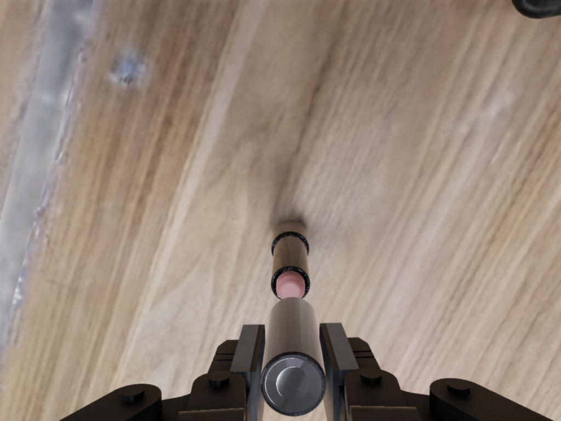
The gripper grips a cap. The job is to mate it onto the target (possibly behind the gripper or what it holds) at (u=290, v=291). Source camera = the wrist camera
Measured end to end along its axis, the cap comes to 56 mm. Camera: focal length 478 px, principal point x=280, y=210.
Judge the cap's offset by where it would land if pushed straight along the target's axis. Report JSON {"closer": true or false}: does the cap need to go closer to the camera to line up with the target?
{"closer": true}
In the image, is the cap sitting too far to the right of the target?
Yes
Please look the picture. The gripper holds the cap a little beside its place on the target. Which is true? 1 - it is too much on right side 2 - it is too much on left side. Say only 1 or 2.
1
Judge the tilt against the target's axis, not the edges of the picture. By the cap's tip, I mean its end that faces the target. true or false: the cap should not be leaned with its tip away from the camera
true
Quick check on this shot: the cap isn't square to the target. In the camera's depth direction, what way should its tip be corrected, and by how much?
Toward the camera, 11°
